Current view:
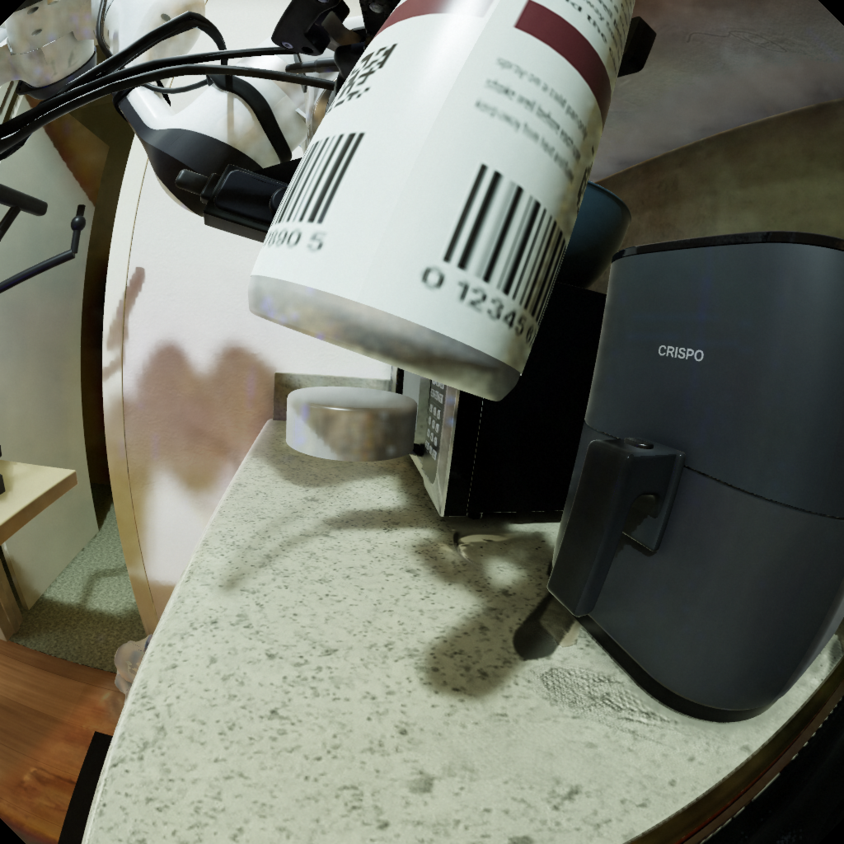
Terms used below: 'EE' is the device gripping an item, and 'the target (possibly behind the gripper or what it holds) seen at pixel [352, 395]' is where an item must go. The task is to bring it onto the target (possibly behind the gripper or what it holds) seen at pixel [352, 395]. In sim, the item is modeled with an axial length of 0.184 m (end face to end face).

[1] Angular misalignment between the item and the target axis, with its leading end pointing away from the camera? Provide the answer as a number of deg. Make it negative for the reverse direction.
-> -1
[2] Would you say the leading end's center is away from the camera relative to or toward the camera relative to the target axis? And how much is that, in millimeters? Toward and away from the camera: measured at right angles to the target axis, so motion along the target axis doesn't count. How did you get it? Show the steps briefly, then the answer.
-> Leading end at (375, 354), target at (352, 395)
Gap along the axis ≈ 8.5 mm
Pushed straight on, it lands at (371, 399)
Its miss has a component of 2.9 px toward the camera
Scale that way ≈ 0.83 px/mm
Offset = 2.9 / 0.83 = 3.5 mm
Answer: 3.5 mm toward
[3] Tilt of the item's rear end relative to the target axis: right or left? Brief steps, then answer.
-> Leading end at (375, 354)
50 mm back along its center line: (465, 134)
If it were straight, that would be at (404, 115)
The difference has a component of 63.1 px right
At about 4.93 px/mm, that's 63.1 / 4.93 = 12.8 mm
Its rear end leans asin(12.8 / 50) = 15° that way, so its leading end points left
Answer: Right
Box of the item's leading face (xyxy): [246, 311, 502, 403]
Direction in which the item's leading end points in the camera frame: [-0.35, 0.93, 0.14]
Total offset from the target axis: 5.0 mm
